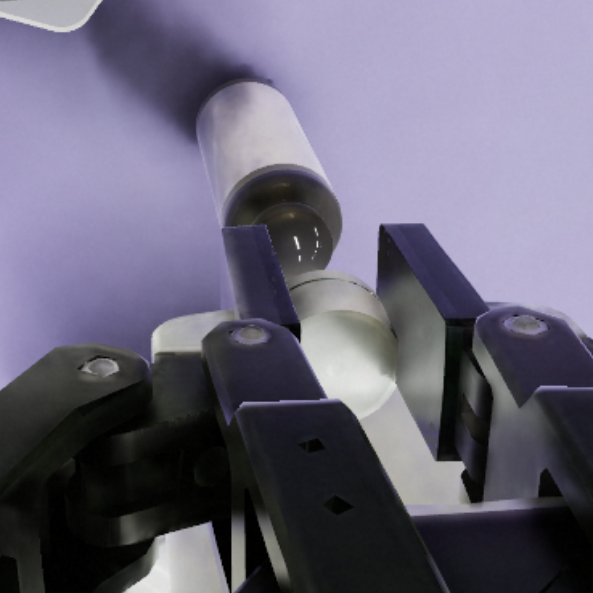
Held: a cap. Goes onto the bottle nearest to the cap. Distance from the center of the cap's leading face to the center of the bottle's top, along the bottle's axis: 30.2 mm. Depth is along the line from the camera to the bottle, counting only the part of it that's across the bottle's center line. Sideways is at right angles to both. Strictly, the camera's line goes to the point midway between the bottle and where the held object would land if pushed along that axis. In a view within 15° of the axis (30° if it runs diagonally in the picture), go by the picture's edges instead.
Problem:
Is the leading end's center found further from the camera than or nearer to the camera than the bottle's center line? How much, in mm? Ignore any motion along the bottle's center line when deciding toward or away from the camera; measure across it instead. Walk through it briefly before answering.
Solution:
Leading end at (319, 327), bottle at (291, 250)
Gap along the axis ≈ 30.2 mm
Pushed straight on, it lands at (288, 243)
Its miss has a component of 7.8 px nearer to the camera
Scale that way ≈ 4.55 px/mm
Offset = 7.8 / 4.55 = 1.7 mm
So: nearer, 1.7 mm
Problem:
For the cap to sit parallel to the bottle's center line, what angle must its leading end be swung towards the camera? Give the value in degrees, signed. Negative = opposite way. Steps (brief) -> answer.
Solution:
If it were straight, the cap would be seen about 34° from end-on
It's seen about 31° from end-on
Its rear end leans 34 - 31 = 3° nearer to the camera, so its leading end points further from the camera
So: 3
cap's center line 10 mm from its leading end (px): (331, 358)
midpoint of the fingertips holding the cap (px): (319, 281)
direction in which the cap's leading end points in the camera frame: [-0.04, -0.40, 0.92]
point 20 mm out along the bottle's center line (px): (311, 304)
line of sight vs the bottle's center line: 30°
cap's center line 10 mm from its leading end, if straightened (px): (332, 361)
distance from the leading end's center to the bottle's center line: 1.7 mm
